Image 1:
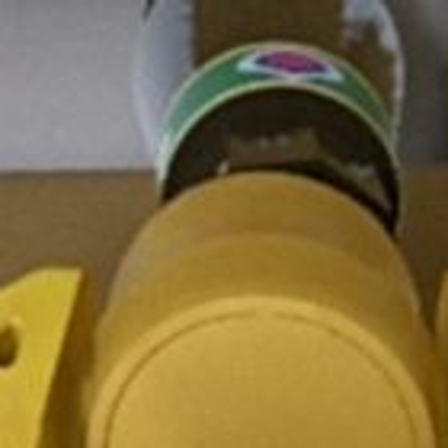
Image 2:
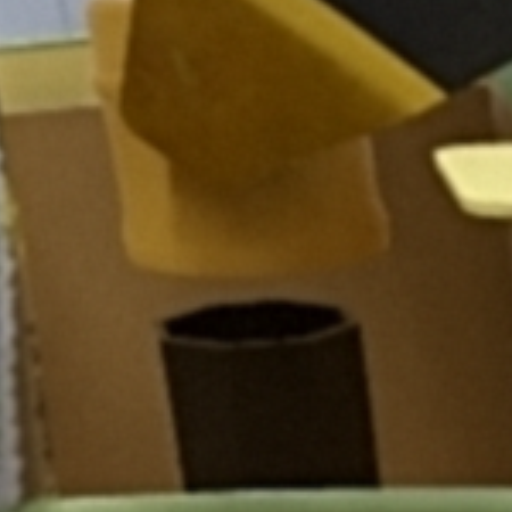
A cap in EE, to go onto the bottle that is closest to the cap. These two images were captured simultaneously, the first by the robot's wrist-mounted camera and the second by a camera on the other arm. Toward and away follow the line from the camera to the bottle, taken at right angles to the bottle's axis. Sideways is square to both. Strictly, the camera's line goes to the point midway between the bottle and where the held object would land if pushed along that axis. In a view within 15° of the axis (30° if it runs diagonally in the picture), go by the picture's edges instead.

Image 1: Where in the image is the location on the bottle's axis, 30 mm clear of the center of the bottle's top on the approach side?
(296, 367)

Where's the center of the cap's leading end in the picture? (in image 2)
(258, 246)

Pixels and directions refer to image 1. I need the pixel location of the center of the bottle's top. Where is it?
(287, 270)

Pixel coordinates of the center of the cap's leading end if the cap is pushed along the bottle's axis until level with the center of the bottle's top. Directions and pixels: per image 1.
(262, 288)

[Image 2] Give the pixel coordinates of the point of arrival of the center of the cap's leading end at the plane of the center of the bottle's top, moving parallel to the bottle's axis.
(271, 325)

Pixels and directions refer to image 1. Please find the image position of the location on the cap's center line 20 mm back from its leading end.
(261, 393)

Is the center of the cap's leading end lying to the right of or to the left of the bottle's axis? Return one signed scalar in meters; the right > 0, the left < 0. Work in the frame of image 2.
+0.002

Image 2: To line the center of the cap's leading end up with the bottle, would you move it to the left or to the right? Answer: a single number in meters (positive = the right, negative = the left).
-0.002

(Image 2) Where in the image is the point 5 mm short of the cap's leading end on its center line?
(252, 208)

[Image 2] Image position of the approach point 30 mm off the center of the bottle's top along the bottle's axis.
(211, 92)

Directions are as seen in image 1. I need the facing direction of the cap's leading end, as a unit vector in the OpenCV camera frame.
[0.03, -0.19, 0.98]

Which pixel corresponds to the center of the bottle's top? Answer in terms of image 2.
(254, 321)

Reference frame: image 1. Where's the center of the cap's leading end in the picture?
(263, 318)

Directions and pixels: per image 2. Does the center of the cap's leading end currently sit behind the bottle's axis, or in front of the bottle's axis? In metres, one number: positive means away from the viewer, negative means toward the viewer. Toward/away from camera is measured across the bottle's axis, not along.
-0.003

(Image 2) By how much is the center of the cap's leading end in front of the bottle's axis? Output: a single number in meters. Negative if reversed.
+0.003
